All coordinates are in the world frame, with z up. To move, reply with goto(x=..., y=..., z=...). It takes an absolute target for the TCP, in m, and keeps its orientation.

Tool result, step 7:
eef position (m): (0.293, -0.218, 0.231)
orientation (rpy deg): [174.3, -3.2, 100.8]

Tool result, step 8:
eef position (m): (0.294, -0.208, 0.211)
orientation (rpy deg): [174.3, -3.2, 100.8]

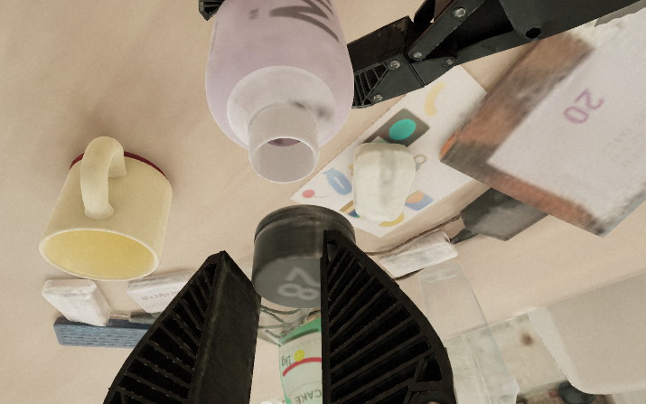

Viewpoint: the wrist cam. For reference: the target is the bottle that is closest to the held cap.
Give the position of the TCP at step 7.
(0.293, -0.218, 0.231)

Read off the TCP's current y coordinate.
-0.208 m
